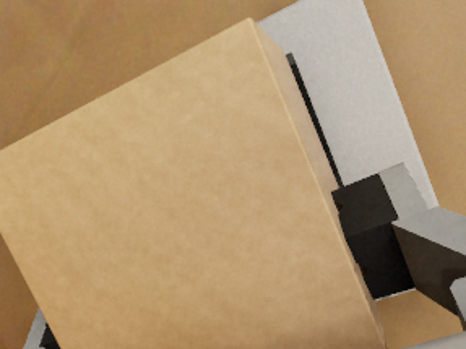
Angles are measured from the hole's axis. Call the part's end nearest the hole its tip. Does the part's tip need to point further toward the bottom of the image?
Yes
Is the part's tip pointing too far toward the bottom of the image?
No
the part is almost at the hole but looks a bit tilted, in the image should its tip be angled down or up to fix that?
its tip should be angled down.
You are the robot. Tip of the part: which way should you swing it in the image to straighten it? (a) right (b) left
a
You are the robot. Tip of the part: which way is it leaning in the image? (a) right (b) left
b
